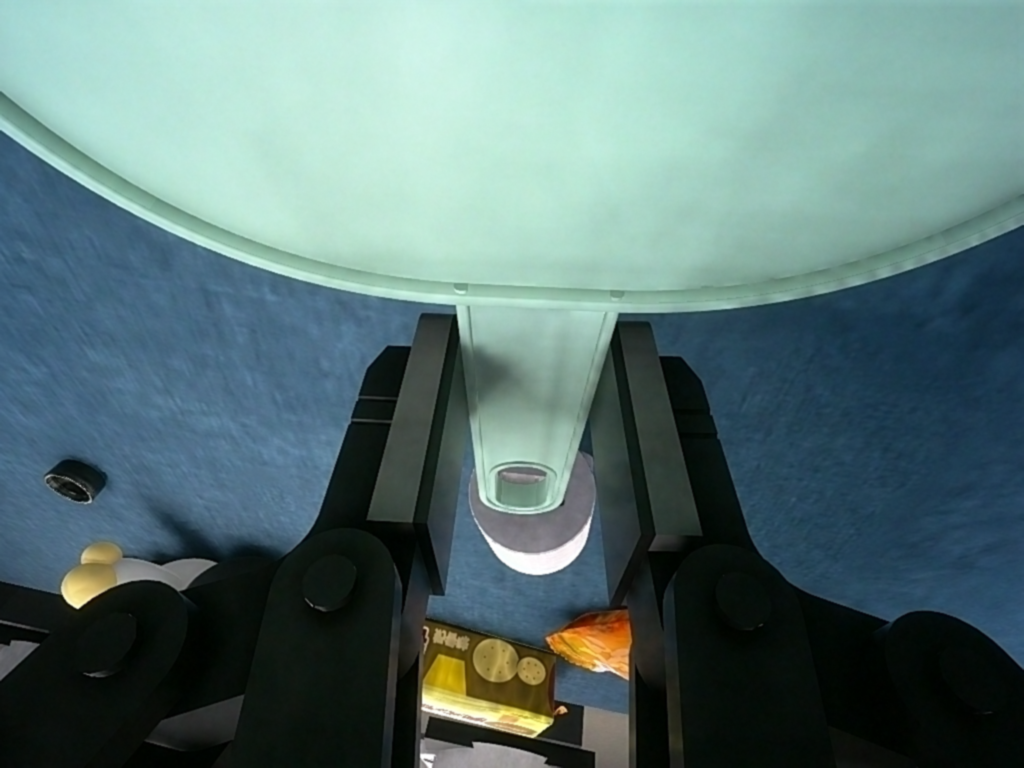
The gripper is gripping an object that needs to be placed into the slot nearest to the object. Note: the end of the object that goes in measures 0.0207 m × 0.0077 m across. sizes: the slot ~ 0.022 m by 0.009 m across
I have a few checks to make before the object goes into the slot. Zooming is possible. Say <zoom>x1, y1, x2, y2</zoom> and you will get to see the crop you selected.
<zoom>350, 290, 680, 620</zoom>
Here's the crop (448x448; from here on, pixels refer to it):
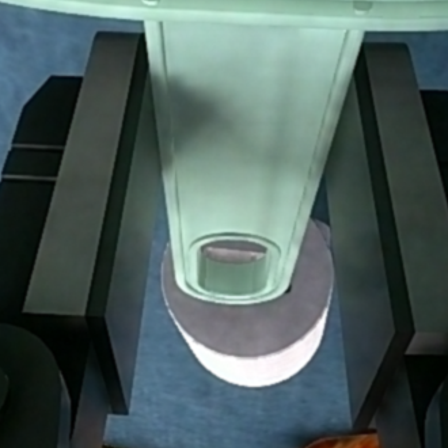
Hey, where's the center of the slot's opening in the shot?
(246, 269)
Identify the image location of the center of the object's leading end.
(230, 286)
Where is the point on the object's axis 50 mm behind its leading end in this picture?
(243, 142)
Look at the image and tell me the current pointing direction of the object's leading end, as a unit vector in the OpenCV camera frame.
[-0.02, 0.57, 0.82]
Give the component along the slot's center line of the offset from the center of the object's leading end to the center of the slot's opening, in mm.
30 mm
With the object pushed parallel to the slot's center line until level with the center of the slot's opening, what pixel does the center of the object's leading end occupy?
(240, 322)
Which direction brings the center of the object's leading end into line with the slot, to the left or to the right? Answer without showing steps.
Right
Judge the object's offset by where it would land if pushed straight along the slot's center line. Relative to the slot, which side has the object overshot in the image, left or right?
Left
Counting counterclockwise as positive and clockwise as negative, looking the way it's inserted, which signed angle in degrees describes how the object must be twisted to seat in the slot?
-6°
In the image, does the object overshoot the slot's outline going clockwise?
No.
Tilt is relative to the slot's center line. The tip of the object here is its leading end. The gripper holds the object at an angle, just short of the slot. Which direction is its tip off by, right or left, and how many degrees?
Left, 7 degrees
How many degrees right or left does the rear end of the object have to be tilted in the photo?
7° left.
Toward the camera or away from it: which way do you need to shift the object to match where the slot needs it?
Away
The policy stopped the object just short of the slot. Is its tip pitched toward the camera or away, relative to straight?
Its tip is pitched toward the camera.
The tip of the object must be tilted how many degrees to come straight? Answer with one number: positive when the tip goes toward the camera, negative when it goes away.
-5°
